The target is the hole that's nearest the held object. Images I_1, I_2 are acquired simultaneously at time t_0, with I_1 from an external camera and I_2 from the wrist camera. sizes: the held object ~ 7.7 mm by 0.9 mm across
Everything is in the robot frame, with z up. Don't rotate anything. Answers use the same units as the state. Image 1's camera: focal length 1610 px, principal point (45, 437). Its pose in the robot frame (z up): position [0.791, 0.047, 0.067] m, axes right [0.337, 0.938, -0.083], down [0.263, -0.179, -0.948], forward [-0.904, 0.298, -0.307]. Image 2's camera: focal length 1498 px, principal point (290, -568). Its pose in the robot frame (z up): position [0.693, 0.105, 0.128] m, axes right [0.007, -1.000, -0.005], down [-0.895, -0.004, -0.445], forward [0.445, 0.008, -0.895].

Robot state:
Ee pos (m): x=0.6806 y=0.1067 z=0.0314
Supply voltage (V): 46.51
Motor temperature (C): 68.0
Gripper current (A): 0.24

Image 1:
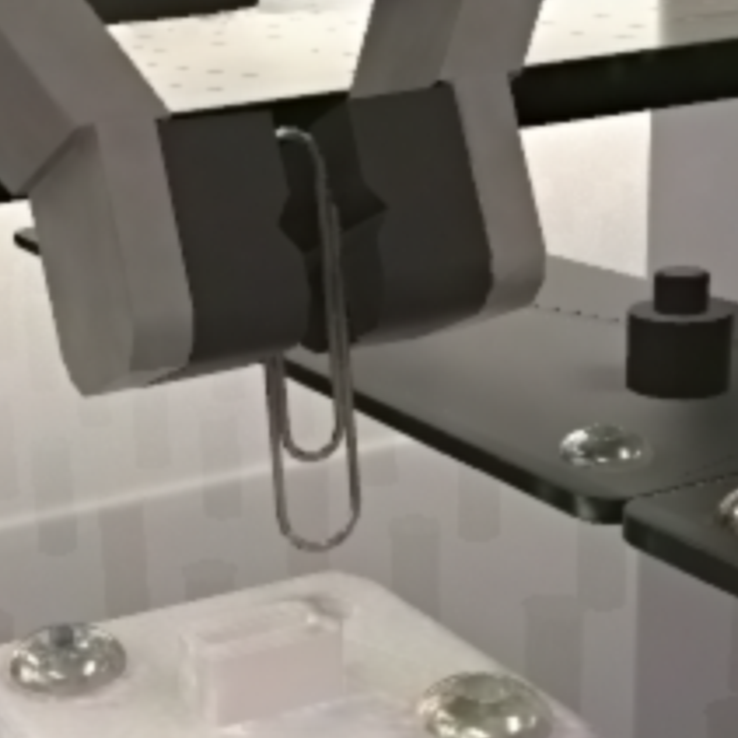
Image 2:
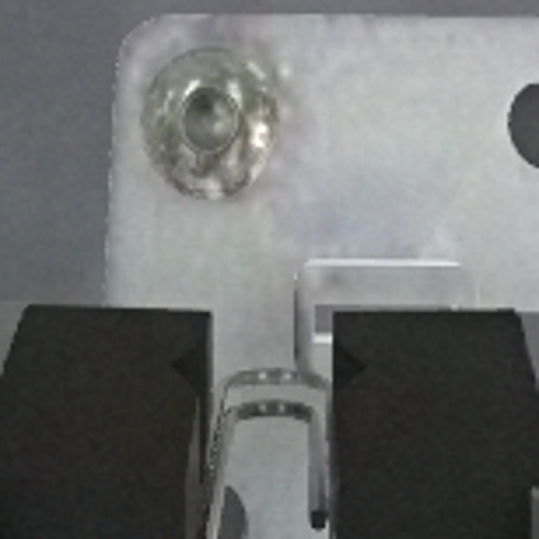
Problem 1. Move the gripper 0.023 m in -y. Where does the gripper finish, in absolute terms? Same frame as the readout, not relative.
x=0.6806 y=0.0837 z=0.0314

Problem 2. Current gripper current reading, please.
0.24 A

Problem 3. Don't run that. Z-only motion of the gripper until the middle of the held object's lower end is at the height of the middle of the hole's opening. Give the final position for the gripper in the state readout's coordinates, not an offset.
x=0.6806 y=0.1067 z=0.0274
